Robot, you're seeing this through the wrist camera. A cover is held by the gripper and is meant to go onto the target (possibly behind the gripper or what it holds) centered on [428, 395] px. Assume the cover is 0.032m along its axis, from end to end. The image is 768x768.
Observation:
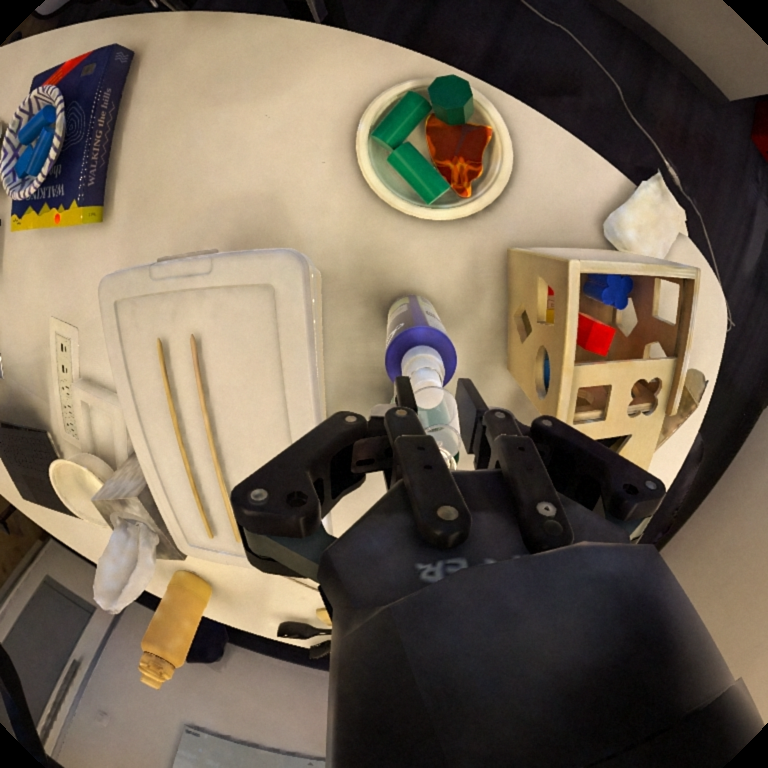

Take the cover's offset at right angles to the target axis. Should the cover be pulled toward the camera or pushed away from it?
pushed
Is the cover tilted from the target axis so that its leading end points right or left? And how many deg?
1° left
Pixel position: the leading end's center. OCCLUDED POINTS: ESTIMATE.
[431, 409]
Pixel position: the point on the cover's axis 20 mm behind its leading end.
[436, 430]
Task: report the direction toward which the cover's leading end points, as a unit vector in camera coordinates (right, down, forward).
[0.01, -0.40, 0.92]
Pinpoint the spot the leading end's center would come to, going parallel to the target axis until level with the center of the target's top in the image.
[427, 390]
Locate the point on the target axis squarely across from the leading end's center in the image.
[431, 414]
